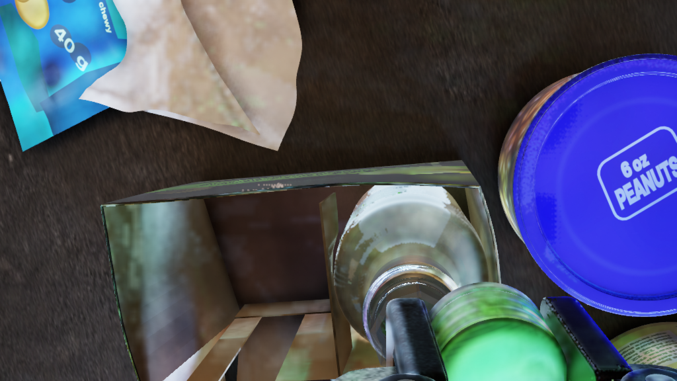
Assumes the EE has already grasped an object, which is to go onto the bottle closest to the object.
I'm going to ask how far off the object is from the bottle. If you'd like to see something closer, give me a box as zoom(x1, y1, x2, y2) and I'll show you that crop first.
zoom(270, 21, 630, 381)
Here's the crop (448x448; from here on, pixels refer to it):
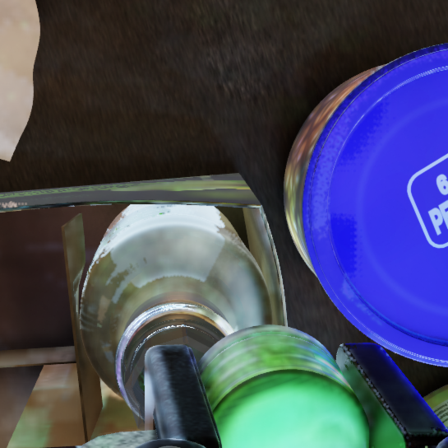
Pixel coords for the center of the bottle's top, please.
(181, 392)
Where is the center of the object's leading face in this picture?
(264, 397)
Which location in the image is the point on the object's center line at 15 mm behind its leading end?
(283, 440)
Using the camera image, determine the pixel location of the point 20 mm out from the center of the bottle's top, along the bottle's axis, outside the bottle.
(185, 427)
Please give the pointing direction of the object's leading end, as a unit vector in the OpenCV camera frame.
[-0.01, -0.26, 0.97]
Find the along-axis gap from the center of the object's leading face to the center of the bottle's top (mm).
14 mm
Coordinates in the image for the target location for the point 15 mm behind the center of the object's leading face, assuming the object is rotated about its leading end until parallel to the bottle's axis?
(275, 425)
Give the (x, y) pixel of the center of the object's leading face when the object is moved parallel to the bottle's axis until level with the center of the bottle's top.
(256, 375)
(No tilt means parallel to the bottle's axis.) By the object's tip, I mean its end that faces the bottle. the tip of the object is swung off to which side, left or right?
left
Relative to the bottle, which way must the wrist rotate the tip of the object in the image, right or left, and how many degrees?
Right, 2.3 degrees
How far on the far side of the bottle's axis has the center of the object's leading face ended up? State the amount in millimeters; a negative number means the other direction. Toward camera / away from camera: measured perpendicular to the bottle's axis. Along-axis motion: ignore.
0
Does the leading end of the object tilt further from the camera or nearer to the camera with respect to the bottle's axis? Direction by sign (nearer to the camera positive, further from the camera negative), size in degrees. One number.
+10.2
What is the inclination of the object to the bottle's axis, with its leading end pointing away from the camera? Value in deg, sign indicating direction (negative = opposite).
-10.2
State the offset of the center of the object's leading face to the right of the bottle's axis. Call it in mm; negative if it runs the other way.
+14
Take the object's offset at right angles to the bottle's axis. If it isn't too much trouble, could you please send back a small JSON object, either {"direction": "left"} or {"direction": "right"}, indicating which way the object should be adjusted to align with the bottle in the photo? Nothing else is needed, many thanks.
{"direction": "left"}
